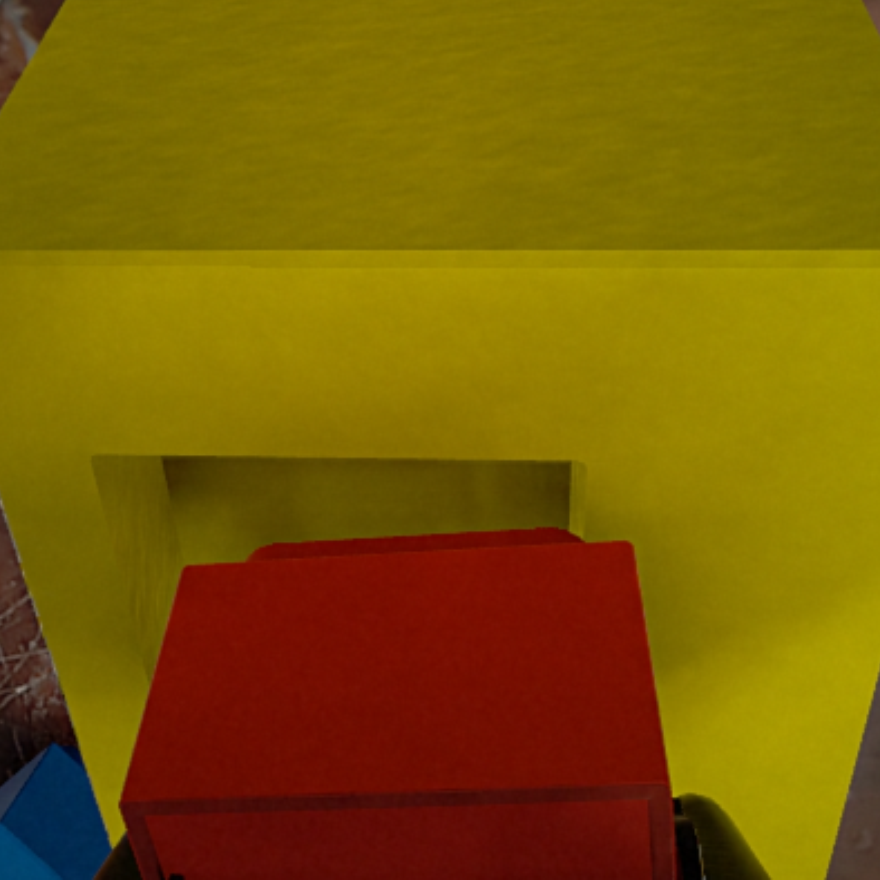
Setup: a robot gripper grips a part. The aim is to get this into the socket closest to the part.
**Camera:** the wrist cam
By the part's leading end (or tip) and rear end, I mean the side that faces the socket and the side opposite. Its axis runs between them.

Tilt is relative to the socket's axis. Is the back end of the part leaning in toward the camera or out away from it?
toward
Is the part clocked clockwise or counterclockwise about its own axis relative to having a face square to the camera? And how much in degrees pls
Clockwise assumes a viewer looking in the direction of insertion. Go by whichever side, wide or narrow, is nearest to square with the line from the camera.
7° counterclockwise
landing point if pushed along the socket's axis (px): (444, 681)
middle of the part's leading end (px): (442, 729)
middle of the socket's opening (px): (357, 676)
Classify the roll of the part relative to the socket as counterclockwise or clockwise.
counterclockwise
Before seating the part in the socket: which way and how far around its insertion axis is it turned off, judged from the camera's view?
counterclockwise 5°
